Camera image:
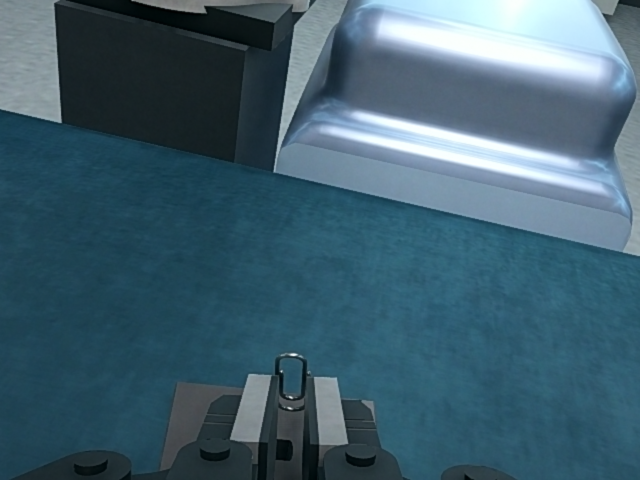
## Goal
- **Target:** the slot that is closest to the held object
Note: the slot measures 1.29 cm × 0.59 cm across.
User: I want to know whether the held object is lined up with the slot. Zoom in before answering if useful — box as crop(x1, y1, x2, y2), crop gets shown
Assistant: crop(160, 240, 400, 480)
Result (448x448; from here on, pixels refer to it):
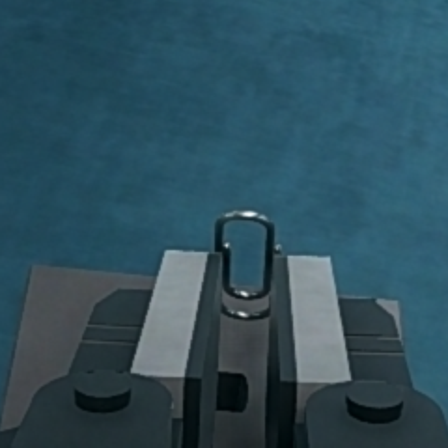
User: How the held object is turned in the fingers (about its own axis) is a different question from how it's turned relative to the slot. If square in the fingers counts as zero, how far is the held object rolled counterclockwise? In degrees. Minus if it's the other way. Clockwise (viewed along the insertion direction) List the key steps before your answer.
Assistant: Across its bottom, its midline runs from (221, 315) to (268, 319)
Square in the fingers, that would run from (221, 316) to (268, 318)
So it's rolled about 2° clockwise
Answer: -2
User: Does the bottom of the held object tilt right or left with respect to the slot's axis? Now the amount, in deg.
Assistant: right, 5°
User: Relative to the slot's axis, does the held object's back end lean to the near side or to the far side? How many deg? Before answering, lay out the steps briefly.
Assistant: If it were straight, the held object would be seen about 40° from end-on
It's seen about 24° from end-on
Its back end leans 40 - 24 = 16° to the near side, so its bottom points to the far side
Answer: near side, 16°
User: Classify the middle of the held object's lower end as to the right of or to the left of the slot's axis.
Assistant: right
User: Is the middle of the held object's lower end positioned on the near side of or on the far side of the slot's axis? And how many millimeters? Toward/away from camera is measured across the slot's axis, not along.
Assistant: far side, 9.9 mm
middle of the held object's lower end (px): (245, 317)
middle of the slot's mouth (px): (197, 388)
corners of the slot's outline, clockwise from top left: (148, 364), (248, 374), (247, 413), (144, 404)
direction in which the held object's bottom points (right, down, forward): [-0.04, 0.61, 0.79]
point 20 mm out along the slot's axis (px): (217, 282)
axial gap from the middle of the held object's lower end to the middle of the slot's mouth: 3.3 mm
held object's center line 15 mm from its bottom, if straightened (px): (261, 238)
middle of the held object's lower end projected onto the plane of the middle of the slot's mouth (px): (241, 334)
